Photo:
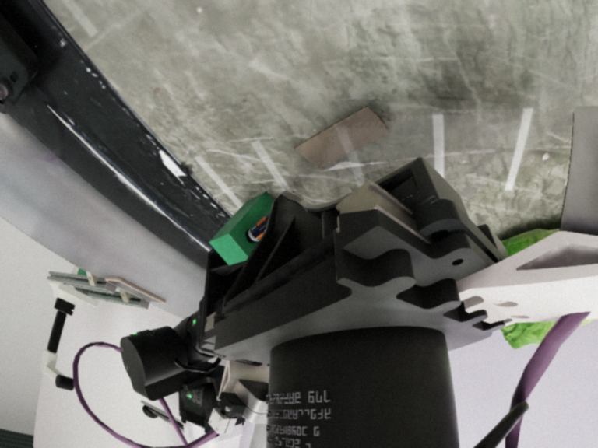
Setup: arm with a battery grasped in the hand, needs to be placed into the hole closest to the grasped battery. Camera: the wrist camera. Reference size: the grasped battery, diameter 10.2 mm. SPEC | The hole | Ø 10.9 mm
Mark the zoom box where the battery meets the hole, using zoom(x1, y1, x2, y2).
zoom(210, 180, 310, 280)
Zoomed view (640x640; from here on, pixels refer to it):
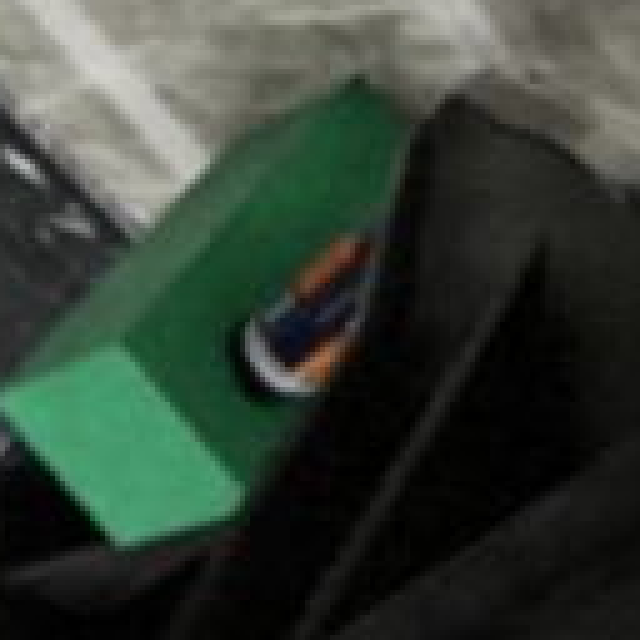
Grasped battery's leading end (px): (284, 351)
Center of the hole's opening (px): (266, 359)
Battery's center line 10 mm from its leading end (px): (334, 311)
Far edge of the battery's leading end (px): (319, 337)
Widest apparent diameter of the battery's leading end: 96 px
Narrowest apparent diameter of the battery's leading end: 73 px
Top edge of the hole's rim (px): (248, 311)
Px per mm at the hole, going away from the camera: 7.0
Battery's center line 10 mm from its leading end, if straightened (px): (345, 328)
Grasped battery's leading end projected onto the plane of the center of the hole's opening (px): (269, 357)
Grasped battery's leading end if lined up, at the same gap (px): (281, 353)
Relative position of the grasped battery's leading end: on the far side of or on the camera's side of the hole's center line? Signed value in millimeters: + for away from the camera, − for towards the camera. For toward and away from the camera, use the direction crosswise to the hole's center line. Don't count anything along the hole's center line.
0.5
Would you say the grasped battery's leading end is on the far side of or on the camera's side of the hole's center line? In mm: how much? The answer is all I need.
Far side, 0.5 mm
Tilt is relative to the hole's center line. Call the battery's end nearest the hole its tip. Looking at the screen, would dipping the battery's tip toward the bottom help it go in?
No
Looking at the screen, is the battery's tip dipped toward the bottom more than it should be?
Yes
